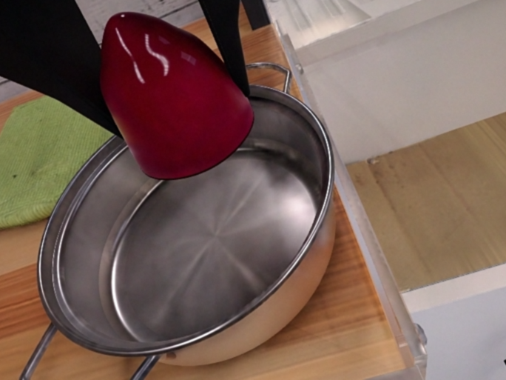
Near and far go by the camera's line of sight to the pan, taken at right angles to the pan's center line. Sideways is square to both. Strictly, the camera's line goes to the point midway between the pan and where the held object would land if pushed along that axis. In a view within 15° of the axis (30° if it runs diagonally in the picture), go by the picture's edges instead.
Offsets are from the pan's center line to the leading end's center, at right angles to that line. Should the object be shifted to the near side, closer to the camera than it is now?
Yes
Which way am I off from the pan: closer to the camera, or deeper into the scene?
Deeper into the scene.
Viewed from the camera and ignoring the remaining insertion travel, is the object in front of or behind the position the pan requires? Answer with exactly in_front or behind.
behind
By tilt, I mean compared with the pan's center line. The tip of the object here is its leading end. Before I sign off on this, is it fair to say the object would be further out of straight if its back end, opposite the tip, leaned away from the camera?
Yes
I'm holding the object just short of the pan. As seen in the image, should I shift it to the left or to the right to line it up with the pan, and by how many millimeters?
To the left, 14.3 mm
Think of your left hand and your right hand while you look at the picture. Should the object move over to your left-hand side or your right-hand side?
It should move over to the left-hand side.
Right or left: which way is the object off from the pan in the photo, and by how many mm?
Right, 14.3 mm
